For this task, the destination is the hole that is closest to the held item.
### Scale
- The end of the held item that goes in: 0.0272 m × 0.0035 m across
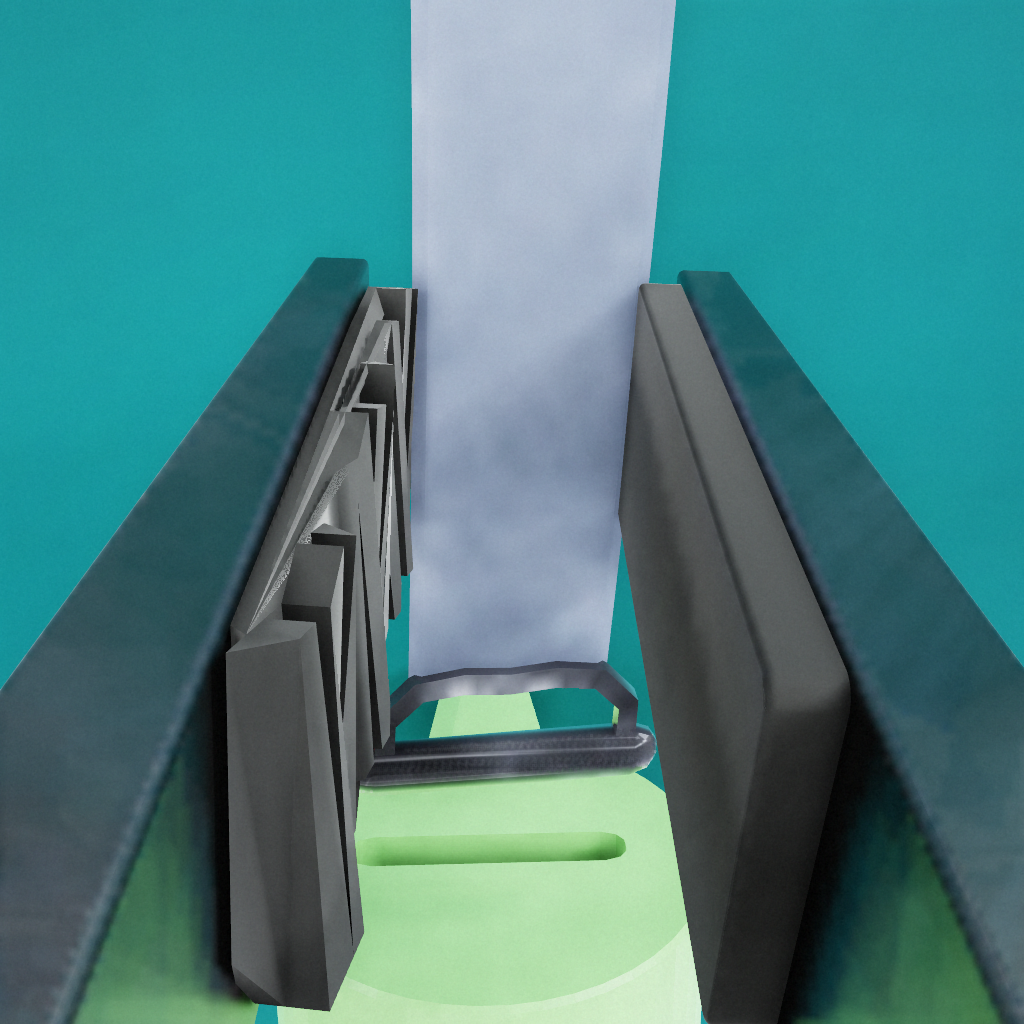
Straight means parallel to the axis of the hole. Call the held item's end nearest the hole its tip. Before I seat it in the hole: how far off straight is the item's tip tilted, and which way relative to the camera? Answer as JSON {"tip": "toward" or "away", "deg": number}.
{"tip": "away", "deg": 10}

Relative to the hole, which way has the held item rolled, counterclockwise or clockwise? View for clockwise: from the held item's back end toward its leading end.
counterclockwise

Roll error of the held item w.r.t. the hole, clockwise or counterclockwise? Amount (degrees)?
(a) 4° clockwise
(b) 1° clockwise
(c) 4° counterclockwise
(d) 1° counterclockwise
c

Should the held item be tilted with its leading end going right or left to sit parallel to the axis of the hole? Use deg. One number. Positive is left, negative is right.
0

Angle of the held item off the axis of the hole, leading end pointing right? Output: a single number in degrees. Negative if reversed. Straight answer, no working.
0

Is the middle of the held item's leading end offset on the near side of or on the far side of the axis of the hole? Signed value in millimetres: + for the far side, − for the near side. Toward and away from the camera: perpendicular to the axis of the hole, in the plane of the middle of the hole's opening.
-12.2
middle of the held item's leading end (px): (503, 779)
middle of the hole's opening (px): (488, 848)
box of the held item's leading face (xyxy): [352, 759, 651, 799]
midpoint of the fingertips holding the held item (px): (518, 397)
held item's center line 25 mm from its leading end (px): (500, 534)
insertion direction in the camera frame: [0.01, 0.95, 0.32]
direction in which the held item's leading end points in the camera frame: [0.01, 0.88, 0.47]
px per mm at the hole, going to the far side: 5.8
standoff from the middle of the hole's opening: 15.9 mm
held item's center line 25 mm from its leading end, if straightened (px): (500, 513)
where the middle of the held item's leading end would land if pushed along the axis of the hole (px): (504, 926)
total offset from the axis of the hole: 12.3 mm
